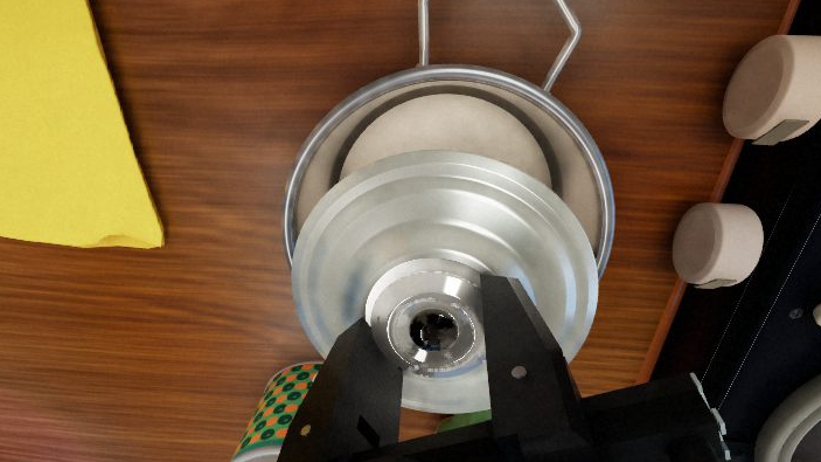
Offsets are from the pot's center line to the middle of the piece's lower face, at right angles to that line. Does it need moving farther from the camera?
No.
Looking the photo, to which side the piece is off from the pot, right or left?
Left
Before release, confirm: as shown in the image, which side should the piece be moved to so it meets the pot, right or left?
Right
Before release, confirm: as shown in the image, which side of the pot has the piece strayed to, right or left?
Left
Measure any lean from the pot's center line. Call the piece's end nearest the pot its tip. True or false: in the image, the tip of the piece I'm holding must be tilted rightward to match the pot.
False
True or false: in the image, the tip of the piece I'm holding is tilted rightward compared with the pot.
True
